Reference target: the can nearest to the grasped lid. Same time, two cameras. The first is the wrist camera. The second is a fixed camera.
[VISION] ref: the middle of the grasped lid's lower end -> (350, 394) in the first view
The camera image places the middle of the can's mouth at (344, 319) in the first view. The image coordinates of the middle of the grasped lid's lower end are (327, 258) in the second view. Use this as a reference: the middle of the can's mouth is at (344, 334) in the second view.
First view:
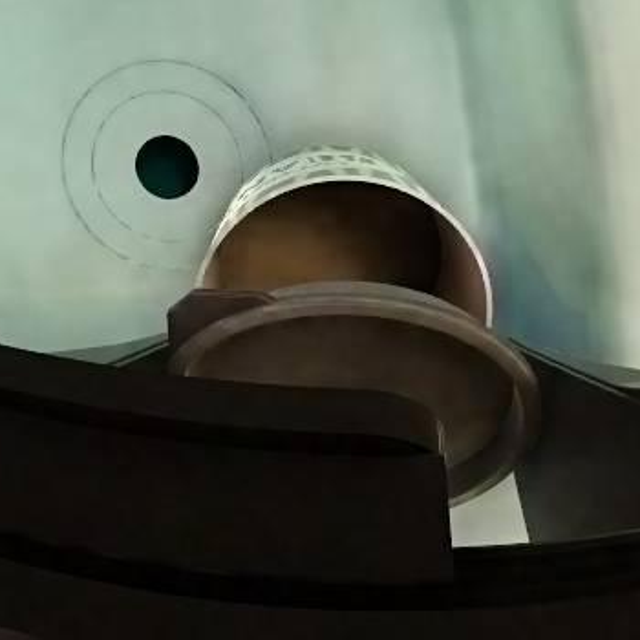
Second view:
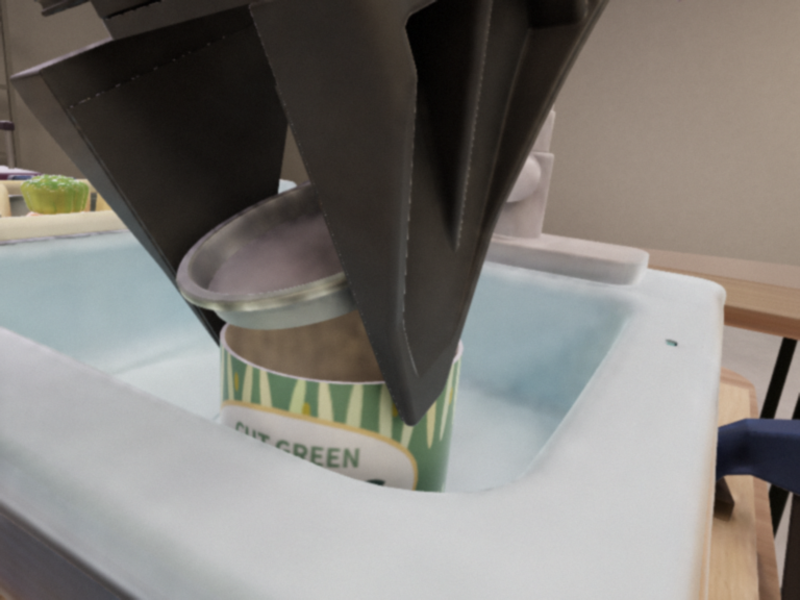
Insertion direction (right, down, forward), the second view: [-0.09, 0.96, 0.27]
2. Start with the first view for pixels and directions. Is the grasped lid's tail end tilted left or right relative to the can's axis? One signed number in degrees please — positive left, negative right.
10
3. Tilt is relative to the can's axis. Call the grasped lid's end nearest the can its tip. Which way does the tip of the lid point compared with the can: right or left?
Right
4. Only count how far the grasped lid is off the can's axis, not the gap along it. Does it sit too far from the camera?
Yes.
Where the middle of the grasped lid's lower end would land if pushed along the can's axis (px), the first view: (342, 352)
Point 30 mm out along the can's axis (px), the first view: (356, 378)
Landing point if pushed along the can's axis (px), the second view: (322, 340)
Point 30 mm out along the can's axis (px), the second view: (352, 218)
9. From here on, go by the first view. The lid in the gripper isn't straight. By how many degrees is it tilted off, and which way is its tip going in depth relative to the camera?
23°, tip toward the camera
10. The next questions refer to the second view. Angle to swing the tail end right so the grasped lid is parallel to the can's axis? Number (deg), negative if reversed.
21
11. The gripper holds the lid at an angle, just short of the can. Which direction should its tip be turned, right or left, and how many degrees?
Left, 21 degrees
